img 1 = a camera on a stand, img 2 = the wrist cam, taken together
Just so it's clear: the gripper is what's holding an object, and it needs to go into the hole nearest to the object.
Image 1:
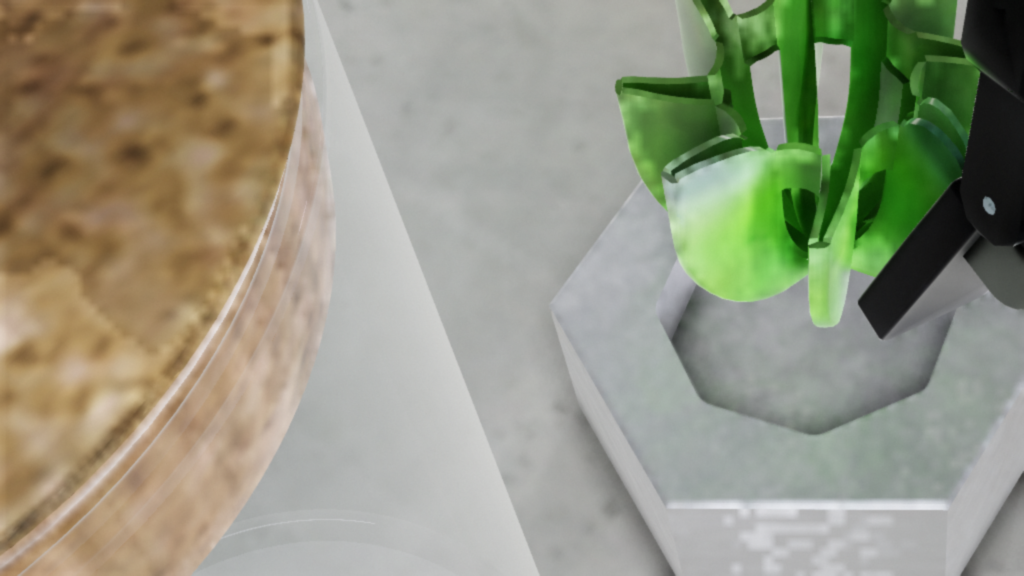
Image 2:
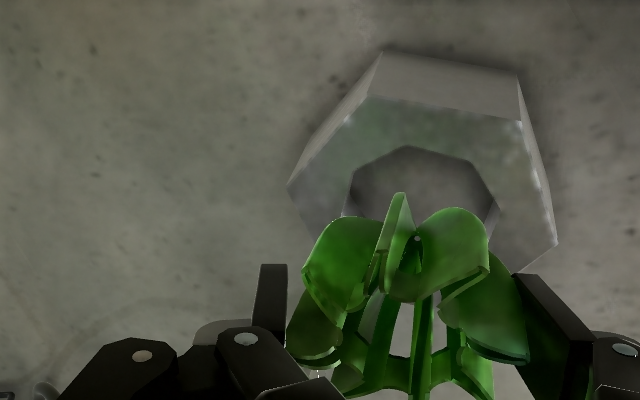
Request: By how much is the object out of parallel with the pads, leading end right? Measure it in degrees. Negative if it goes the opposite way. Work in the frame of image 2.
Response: +14
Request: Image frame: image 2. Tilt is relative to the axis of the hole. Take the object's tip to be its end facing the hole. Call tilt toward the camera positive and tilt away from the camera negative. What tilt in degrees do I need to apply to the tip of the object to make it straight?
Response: +2°
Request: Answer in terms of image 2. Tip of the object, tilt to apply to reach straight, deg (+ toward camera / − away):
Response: 2°
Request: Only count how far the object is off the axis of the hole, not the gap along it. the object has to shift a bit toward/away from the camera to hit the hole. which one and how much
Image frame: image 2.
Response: away, 2.4 mm
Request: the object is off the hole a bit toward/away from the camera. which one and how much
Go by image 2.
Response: toward, 2.4 mm
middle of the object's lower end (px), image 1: (818,248)
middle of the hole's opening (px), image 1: (807,299)
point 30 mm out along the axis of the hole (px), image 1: (798,204)
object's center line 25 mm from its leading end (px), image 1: (817,159)
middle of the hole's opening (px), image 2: (417,215)
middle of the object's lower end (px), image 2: (417,238)
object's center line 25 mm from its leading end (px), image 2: (408,289)
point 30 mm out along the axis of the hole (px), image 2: (408,273)
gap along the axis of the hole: 15.8 mm
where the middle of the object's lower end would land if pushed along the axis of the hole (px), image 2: (421,210)
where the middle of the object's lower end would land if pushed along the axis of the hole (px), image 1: (822,297)
